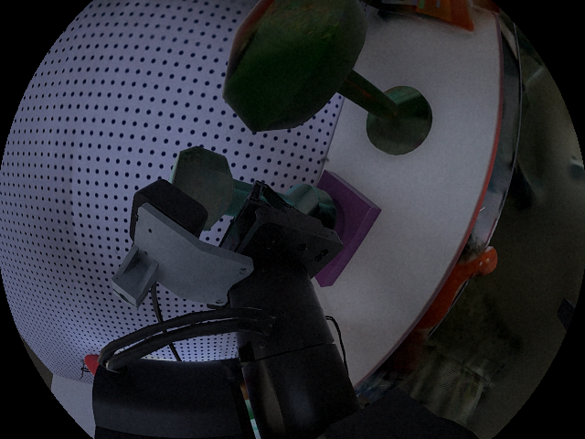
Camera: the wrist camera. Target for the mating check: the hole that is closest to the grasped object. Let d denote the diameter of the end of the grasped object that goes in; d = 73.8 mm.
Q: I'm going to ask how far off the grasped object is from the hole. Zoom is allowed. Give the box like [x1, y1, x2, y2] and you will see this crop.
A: [160, 90, 420, 350]
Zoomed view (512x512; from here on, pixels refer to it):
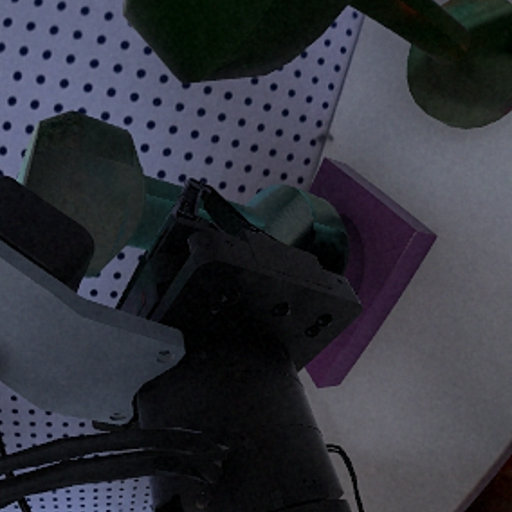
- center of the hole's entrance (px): (324, 265)
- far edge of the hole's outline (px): (292, 261)

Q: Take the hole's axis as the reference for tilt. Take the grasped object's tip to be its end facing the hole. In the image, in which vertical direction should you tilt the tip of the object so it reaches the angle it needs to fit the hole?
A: Up

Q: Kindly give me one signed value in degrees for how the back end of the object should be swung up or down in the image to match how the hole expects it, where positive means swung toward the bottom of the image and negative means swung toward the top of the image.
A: +5°
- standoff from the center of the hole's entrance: 12.9 mm
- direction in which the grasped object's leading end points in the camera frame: [0.75, 0.17, 0.64]
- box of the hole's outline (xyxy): [291, 210, 365, 321]
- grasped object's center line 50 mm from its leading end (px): (255, 240)
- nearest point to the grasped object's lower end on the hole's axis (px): (310, 264)

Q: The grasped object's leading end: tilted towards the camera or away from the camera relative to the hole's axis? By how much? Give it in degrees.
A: away, 9°

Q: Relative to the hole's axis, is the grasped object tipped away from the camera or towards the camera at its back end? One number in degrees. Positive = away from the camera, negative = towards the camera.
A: -9
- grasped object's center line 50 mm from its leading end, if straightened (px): (247, 246)
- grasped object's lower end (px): (311, 254)
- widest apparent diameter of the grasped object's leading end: 96 px
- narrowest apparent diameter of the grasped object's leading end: 70 px
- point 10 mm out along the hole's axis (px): (313, 264)

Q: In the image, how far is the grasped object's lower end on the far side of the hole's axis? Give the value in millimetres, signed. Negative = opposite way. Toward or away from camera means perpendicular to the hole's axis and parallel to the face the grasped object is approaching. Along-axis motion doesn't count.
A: -0.3

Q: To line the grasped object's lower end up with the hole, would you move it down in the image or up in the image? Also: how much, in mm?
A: down, 6.4 mm

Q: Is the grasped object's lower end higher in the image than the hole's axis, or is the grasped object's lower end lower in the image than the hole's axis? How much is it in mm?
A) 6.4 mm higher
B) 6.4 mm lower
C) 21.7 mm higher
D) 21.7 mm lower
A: A
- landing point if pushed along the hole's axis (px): (326, 256)
